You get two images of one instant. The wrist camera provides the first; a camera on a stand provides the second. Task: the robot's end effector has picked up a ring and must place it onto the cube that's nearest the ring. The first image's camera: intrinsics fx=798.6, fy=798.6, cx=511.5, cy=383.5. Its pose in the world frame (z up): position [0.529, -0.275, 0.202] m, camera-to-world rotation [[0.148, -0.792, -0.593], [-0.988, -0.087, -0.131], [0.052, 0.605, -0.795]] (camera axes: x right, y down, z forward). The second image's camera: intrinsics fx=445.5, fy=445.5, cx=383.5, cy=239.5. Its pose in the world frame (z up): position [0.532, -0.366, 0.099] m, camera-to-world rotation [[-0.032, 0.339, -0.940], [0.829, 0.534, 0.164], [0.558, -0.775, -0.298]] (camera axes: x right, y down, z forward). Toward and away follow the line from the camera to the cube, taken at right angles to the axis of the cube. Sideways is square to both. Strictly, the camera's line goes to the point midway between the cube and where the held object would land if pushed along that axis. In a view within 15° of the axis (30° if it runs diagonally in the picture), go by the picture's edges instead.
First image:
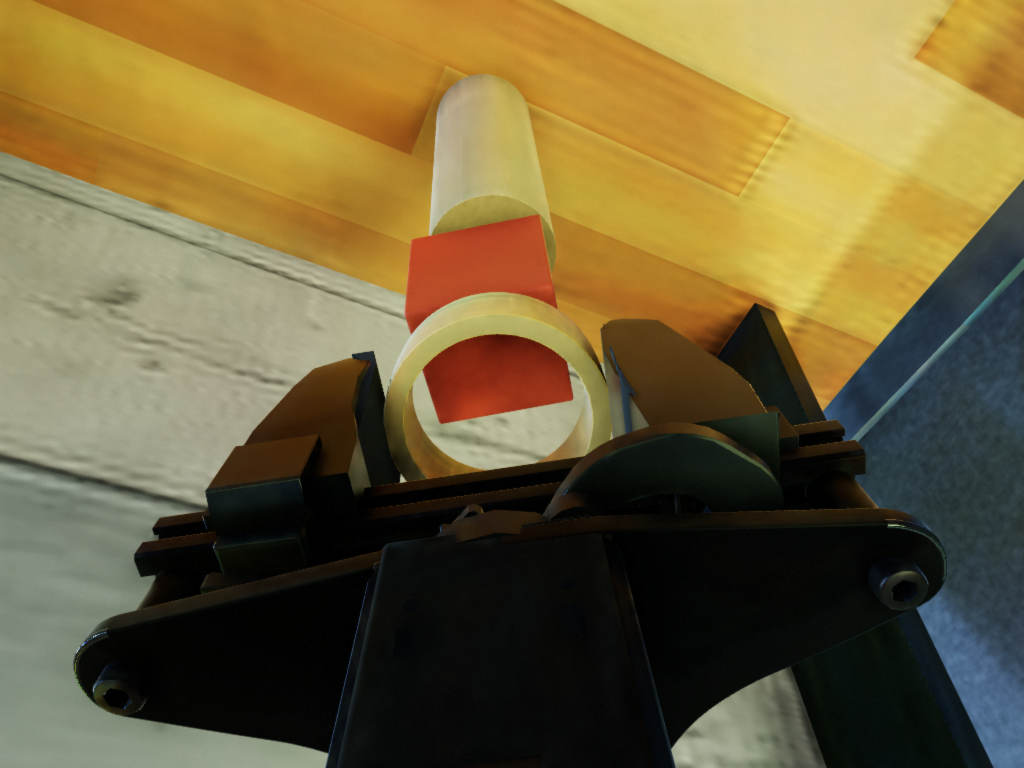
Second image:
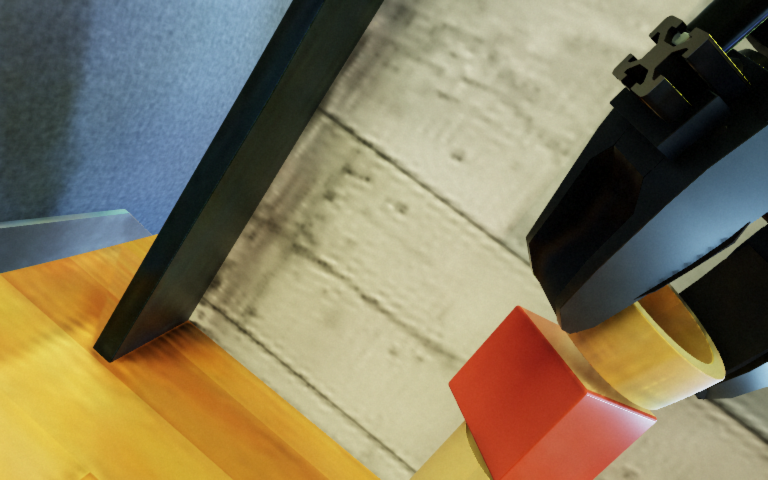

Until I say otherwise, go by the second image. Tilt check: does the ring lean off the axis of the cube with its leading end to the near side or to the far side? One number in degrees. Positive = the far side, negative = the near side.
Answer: 10

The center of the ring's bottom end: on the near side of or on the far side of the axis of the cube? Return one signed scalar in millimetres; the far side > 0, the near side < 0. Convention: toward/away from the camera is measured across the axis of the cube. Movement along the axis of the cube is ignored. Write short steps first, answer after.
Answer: The second image: leading end at (601, 328), cube at (584, 358)
The first image: leading end at (498, 393), cube at (492, 359)
Let g be the gap along the axis, d the offset away from the second image's camera, and s the offset to the right in the second image
s ≈ -2.1 mm
In the second image it looks 8.3 mm out along the axis: 0.97 g + 0.22 d = 8.3
In the first image it looks 0.7 mm across the axis (right is positive): -0.74 d - 0.67 s = 0.7
Solving: g = 8.3 mm, d = 1.0 mm
Answer: 1.0

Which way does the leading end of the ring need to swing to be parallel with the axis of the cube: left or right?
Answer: right

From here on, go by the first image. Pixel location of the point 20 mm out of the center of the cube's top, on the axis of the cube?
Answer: (496, 423)

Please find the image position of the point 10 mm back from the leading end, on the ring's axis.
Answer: (498, 413)

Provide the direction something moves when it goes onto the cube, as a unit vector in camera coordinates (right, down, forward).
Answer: [-0.05, -0.60, 0.79]

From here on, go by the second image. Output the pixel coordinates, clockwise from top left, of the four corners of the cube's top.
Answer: (516, 302), (583, 336), (660, 421), (587, 391)

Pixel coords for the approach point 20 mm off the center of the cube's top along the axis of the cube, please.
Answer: (644, 299)

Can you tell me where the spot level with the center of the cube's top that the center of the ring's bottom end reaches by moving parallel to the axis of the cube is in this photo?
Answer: (578, 351)

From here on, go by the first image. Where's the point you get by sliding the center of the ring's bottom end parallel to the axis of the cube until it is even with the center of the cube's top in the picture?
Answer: (496, 368)

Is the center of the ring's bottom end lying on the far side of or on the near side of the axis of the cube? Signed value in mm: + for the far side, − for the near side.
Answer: 2.3

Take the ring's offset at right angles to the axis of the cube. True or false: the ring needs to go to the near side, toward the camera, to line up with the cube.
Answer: True
